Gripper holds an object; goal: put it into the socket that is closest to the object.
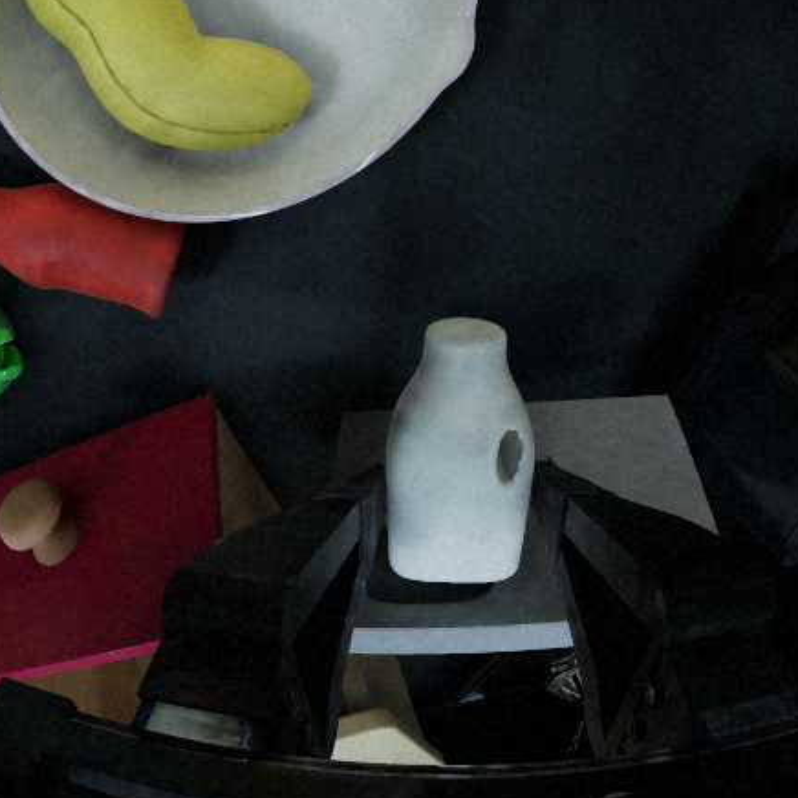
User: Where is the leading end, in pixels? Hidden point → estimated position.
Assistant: (453,549)
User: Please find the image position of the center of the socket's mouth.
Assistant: (426,555)
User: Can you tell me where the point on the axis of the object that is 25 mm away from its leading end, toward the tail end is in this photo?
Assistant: (457,485)
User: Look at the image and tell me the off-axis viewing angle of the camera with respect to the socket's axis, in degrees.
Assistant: 30°
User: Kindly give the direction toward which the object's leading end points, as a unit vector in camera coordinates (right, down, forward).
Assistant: [-0.02, 0.89, 0.46]
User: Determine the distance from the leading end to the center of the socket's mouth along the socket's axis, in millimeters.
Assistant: 4.8 mm
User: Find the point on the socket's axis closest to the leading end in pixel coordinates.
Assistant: (425,547)
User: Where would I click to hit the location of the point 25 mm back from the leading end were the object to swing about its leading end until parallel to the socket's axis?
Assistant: (449,503)
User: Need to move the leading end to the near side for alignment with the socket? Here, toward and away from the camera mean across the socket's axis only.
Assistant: No
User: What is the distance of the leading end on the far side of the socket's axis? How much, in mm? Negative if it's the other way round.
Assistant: -2.3
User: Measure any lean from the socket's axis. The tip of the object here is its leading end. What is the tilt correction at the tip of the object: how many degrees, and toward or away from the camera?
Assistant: 16° away from the camera
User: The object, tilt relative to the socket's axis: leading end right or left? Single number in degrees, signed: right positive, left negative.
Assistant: -8
